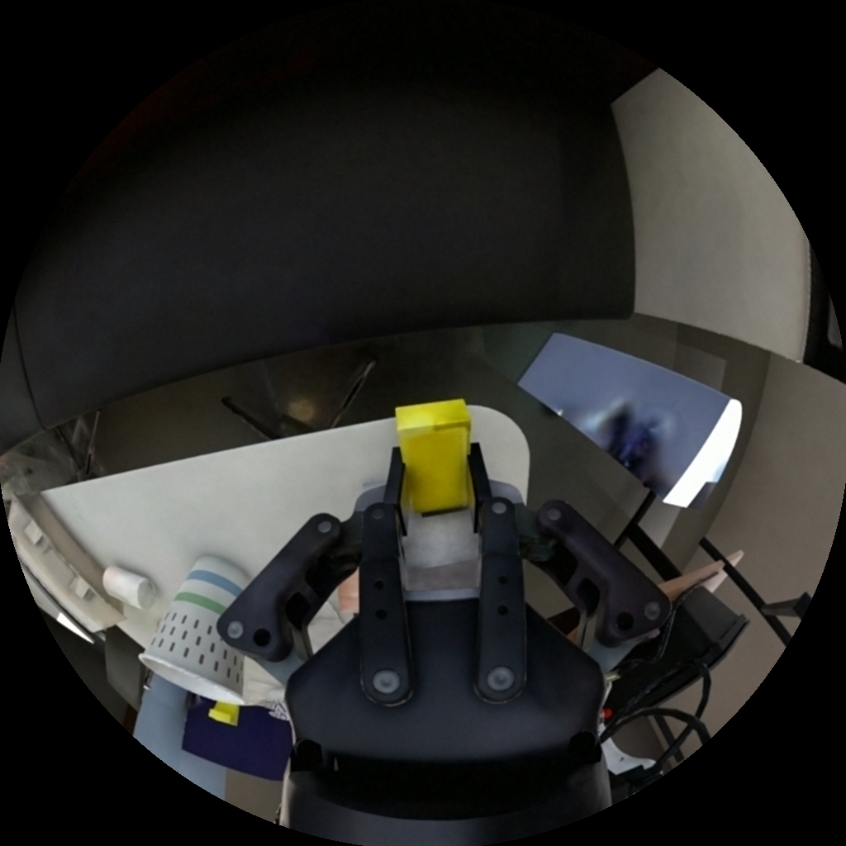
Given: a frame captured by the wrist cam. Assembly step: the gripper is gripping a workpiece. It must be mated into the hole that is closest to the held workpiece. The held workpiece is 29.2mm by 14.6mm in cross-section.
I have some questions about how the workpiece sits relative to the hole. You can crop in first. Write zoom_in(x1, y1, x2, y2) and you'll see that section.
zoom_in(310, 390, 520, 600)
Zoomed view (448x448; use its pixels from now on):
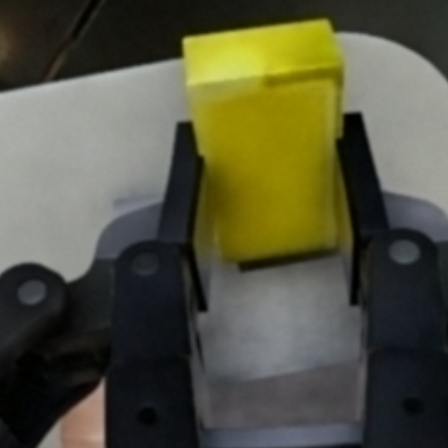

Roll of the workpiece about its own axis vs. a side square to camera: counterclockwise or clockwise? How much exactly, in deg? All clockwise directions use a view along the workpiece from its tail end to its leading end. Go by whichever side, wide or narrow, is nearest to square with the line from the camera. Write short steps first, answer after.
Across its leading end, its midline runs from (218, 241) to (330, 225)
Square to the camera, that would run from (218, 237) to (331, 228)
So it's rolled about 5° counterclockwise
=> Counterclockwise, 5°

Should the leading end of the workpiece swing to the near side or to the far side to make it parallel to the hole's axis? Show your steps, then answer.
If it were straight, the workpiece would be seen about 50° from end-on
It's seen about 35° from end-on
Its tail end leans 50 - 35 = 15° to the near side, so its leading end points to the far side
=> Near side

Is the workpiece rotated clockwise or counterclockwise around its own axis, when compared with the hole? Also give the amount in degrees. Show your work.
Across its leading end, its midline runs from (218, 241) to (330, 225)
Matched to the hole, that would run from (218, 244) to (329, 222)
So it's rolled about 4° clockwise
=> Clockwise, 4°

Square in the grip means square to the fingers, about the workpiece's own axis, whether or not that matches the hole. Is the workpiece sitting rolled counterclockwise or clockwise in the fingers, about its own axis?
Counterclockwise

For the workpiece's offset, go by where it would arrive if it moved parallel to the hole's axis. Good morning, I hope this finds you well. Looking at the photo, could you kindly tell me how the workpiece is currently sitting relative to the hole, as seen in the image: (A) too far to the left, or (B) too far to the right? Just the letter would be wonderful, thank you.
A

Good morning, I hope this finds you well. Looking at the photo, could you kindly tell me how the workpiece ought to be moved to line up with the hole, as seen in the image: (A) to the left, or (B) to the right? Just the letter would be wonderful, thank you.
B

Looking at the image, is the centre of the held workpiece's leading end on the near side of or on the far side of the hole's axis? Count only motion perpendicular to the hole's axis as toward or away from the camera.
Near side

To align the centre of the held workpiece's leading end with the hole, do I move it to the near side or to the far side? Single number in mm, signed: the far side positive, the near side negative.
+1.6
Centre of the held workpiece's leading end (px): (274, 233)
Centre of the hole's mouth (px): (296, 239)
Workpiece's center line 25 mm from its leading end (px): (270, 171)
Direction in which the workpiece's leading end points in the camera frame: [0.08, 0.76, 0.64]
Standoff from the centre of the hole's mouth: 3.9 mm
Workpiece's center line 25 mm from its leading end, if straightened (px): (269, 152)
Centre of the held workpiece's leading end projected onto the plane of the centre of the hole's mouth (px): (275, 244)
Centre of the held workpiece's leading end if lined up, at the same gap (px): (295, 228)
